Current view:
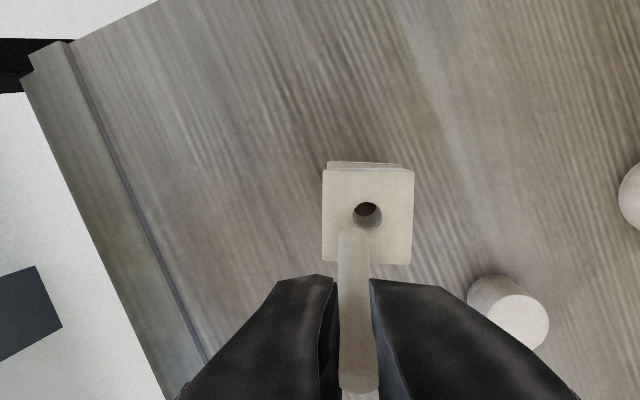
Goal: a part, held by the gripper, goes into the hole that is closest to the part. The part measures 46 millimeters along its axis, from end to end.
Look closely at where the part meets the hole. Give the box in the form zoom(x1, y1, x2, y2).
zoom(240, 180, 410, 350)
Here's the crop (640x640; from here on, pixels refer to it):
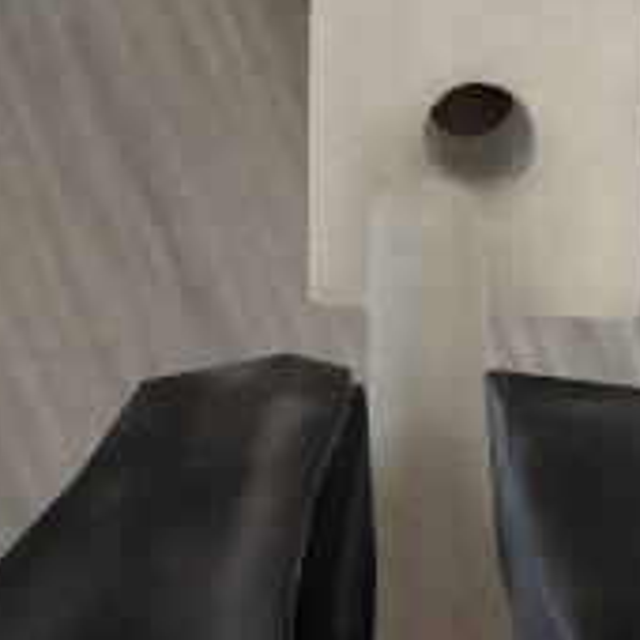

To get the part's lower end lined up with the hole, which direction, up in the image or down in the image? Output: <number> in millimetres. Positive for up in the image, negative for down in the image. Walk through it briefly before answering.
Leading end at [424, 216], hole at [479, 137]
Gap along the axis ≈ 6.6 mm
Pushed straight in, it lands at [425, 199]
Its miss has a component of 63.2 px down in the image
Scale that way ≈ 11.49 px/mm
Offset = 63.2 / 11.49 = 5.5 mm
Answer: 5.5

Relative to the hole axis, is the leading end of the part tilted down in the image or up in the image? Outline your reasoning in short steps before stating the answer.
Leading end at [424, 216]
30 mm back along its center line: [436, 507]
If it were straight, that would be at [421, 330]
The difference has a component of 192.7 px down in the image
At about 15.94 px/mm, that's 192.7 / 15.94 = 12.1 mm
Its back end leans asin(12.1 / 30) = 24° that way, so its leading end points up in the image
Answer: Up

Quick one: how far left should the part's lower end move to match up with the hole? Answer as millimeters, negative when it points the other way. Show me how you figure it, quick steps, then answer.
Leading end at [424, 216], hole at [479, 137]
Gap along the axis ≈ 6.6 mm
Pushed straight in, it lands at [425, 199]
Its miss has a component of 53.3 px left
Scale that way ≈ 11.74 px/mm
Offset = 53.3 / 11.74 = 4.5 mm
Answer: -4.5

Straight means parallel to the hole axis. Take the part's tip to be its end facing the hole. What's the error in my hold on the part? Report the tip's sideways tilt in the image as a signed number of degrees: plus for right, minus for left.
-2°

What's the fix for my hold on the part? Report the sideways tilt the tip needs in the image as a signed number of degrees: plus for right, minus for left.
2°
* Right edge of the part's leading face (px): [478, 216]
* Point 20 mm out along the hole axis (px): [489, 184]
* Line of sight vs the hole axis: 10°
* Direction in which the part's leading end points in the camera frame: [0.06, -0.51, 0.86]
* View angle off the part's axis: 37°
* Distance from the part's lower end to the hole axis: 7.1 mm
